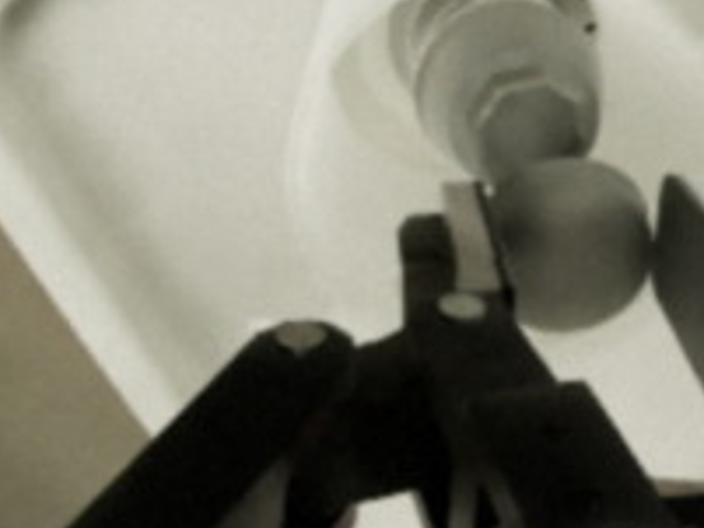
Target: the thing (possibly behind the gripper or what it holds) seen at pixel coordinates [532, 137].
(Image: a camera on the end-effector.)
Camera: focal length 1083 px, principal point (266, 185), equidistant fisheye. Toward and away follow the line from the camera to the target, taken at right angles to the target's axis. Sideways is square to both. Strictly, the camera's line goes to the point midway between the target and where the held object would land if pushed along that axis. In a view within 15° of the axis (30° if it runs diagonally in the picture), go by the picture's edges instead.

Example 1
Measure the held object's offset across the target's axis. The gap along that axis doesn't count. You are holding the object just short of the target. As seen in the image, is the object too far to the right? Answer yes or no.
No
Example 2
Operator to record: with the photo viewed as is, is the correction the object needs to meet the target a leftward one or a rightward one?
Rightward
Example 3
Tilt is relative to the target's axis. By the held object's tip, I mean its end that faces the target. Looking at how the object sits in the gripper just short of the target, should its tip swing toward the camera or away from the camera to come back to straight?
Its tip should swing 7° away from the camera.
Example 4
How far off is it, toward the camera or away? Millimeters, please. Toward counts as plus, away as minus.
-5 mm
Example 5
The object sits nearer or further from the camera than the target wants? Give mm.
Further, 5 mm.
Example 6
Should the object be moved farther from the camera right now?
No
